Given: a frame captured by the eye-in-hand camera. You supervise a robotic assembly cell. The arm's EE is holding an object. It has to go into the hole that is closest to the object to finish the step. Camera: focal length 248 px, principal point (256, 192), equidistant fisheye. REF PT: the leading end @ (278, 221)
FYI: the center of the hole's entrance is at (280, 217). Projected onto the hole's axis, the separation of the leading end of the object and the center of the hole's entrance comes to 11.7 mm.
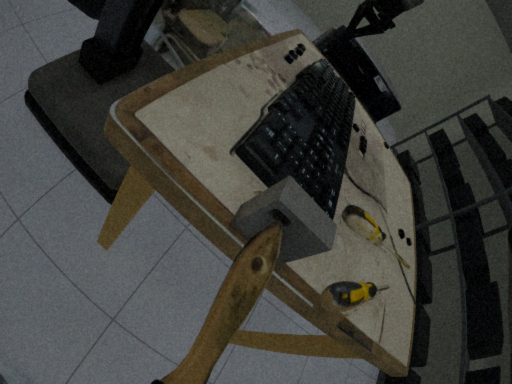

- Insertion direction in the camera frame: [0.37, -0.64, 0.67]
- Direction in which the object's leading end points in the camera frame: [0.42, -0.66, 0.62]
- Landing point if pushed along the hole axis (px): (283, 208)
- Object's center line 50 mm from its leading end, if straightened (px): (246, 292)

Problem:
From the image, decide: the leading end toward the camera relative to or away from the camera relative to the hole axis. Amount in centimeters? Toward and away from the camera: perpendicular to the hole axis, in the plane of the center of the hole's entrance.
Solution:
Toward, 1.02 cm

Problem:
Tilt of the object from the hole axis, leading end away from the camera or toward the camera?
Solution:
Toward

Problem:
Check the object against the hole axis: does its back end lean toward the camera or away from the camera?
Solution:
Away

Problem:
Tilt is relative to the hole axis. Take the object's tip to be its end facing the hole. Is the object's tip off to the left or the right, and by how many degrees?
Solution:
The right, 3°
